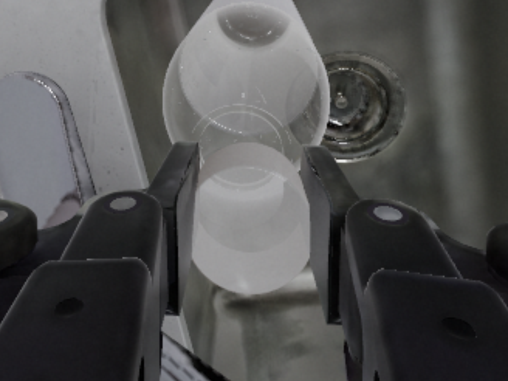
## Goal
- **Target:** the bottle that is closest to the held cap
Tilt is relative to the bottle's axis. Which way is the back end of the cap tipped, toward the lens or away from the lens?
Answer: Toward the lens
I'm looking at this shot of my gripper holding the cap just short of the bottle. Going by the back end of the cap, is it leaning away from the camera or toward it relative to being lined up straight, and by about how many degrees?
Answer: Toward the camera, 12°
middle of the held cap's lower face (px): [248, 197]
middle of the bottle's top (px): [239, 155]
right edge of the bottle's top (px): [292, 160]
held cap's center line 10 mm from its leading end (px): [248, 215]
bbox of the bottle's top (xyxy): [188, 106, 292, 202]
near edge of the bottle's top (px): [242, 106]
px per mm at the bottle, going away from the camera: 2.9
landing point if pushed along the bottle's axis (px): [250, 156]
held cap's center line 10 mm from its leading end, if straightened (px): [247, 222]
